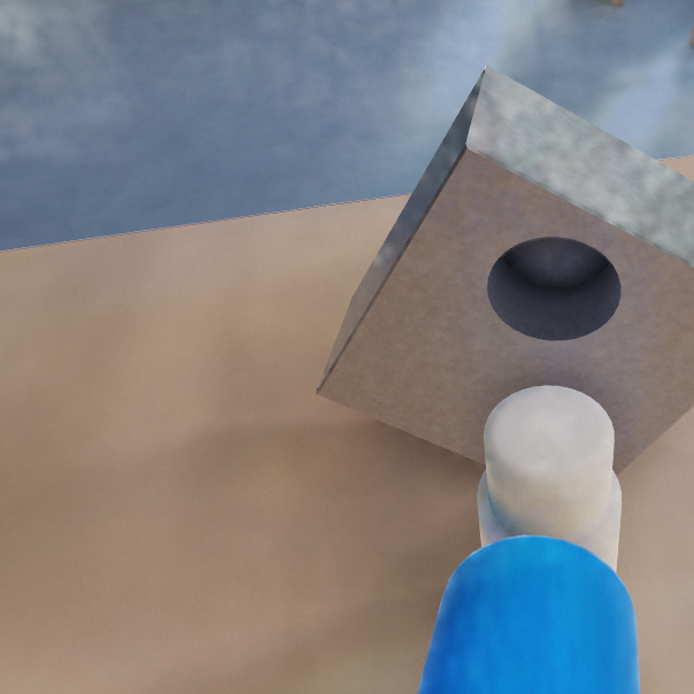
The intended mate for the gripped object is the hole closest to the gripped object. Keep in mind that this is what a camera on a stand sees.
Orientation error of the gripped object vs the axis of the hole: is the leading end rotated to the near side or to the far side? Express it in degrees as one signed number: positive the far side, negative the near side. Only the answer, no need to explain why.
+20

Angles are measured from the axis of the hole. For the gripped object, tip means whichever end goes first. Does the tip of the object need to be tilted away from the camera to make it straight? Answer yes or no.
no

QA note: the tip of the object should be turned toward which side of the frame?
Left

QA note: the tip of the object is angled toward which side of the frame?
Right

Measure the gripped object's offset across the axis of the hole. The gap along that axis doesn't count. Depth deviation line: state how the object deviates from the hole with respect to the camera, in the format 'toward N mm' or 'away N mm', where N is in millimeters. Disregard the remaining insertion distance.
away 2 mm

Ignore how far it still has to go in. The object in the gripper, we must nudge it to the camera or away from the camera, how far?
To the camera, 2 mm.

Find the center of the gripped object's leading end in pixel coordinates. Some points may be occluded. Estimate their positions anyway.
(537,618)

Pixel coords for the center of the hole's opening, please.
(553,291)

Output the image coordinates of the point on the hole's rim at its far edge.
(550,340)

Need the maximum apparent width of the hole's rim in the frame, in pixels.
133 px

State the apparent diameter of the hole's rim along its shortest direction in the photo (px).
103 px

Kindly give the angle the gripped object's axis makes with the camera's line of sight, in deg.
41°

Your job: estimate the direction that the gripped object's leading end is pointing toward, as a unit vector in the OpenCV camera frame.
[0.10, -0.27, 0.96]

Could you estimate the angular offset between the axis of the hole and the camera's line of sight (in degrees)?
39°

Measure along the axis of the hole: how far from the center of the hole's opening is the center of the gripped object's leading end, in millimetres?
63 mm

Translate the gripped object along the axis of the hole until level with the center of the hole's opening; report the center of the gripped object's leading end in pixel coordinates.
(555,298)
